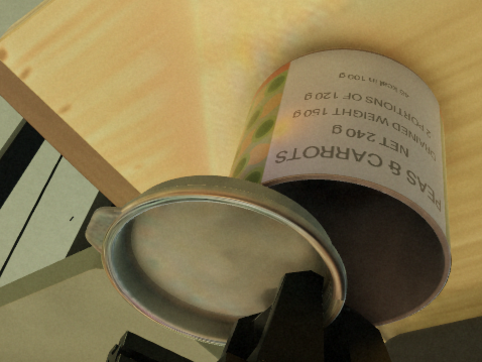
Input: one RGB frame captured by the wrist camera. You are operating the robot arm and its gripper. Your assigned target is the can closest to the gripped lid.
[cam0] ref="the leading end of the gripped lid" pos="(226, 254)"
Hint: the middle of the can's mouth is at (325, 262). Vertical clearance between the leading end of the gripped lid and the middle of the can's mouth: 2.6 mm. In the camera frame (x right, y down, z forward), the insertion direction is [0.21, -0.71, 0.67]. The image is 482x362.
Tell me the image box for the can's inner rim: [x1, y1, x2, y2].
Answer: [217, 180, 444, 326]
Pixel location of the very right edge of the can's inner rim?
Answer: (439, 285)
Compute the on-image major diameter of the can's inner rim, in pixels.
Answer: 228
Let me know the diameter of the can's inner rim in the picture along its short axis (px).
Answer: 144
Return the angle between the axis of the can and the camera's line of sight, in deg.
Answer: 50
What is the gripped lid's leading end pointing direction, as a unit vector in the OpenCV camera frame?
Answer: [0.19, -0.71, 0.67]
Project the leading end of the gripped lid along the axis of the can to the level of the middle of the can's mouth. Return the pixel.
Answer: (228, 247)
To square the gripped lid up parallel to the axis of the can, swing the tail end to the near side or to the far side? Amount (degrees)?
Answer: 0°
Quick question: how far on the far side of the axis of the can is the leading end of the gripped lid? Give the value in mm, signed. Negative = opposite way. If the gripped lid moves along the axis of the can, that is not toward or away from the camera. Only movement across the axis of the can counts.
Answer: 1.8
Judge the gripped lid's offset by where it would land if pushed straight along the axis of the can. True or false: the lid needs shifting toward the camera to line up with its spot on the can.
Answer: True
